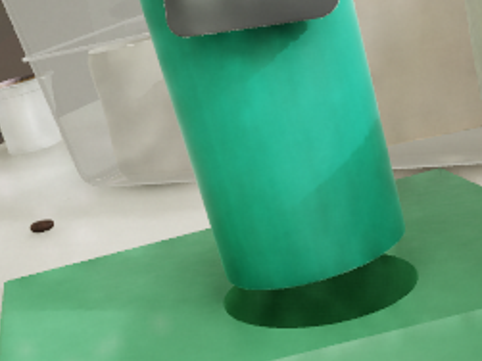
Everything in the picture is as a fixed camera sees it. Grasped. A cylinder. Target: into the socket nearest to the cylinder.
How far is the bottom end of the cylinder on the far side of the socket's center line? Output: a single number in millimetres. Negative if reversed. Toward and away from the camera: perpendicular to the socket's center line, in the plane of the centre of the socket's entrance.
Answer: 5.1

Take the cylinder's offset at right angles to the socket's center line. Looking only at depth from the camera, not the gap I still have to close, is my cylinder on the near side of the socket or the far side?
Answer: It's on the far side.

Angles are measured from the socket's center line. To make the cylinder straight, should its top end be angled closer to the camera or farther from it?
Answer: It should be angled closer to the camera.

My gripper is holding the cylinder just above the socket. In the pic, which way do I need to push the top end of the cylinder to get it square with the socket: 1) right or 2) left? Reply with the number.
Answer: 1

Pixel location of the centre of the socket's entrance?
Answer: (317, 287)

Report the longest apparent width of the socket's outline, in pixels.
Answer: 196

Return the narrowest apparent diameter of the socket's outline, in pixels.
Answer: 71

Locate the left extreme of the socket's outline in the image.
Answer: (223, 301)

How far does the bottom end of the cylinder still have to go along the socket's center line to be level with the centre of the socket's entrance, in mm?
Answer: 3.9 mm

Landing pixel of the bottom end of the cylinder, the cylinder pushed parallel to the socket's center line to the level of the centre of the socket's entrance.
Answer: (316, 275)

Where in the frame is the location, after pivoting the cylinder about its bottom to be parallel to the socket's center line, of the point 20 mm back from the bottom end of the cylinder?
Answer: (296, 131)

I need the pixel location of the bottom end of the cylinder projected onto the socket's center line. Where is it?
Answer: (313, 264)
